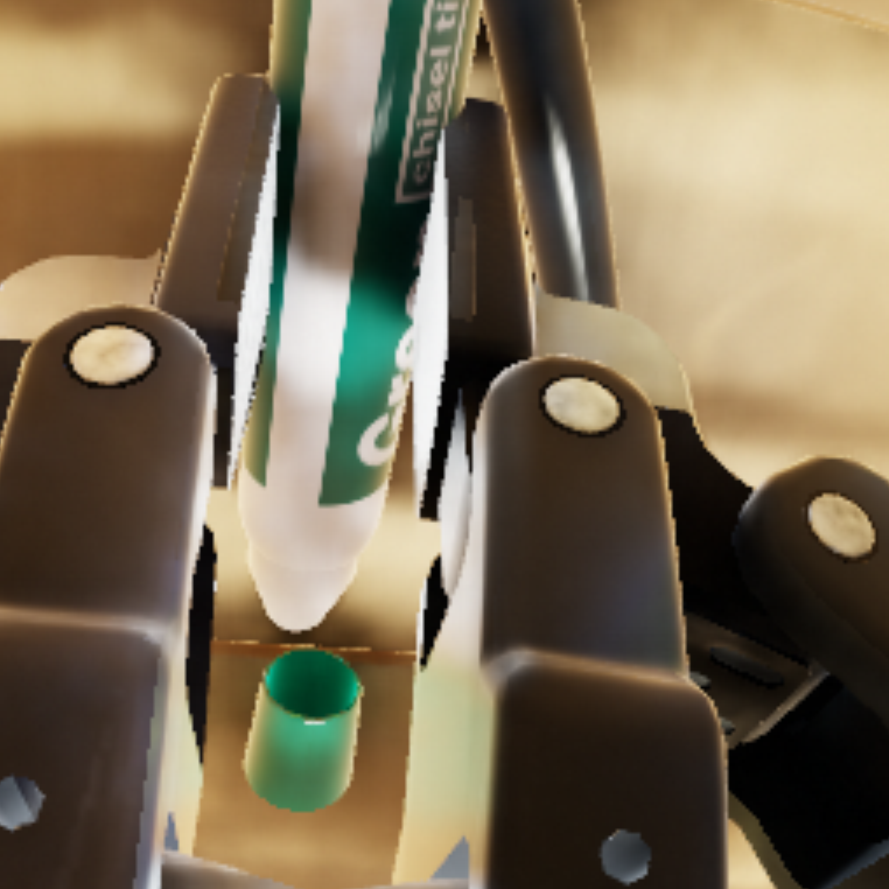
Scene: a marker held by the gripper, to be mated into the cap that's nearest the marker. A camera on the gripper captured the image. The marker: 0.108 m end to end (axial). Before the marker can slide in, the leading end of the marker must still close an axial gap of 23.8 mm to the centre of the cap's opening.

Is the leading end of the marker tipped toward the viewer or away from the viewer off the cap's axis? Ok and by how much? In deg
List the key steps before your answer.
If it were straight, the marker would be seen about 46° from end-on
It's seen about 40° from end-on
Its tail end leans 46 - 40 = 6° toward the viewer, so its leading end points away from the viewer
Final answer: away, 6°
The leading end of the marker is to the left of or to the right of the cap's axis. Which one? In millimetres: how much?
left, 4.1 mm
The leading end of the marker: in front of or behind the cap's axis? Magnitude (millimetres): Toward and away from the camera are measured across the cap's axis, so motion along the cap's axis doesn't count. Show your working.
Leading end at (295, 608), cap at (312, 683)
Gap along the axis ≈ 23.8 mm
Pushed straight in, it lands at (280, 718)
Its miss has a component of 39.2 px toward the viewer
Scale that way ≈ 4.74 px/mm
Offset = 39.2 / 4.74 = 8.3 mm
Final answer: in front, 8.3 mm
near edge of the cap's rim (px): (307, 717)
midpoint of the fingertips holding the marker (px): (353, 165)
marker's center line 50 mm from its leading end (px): (337, 302)
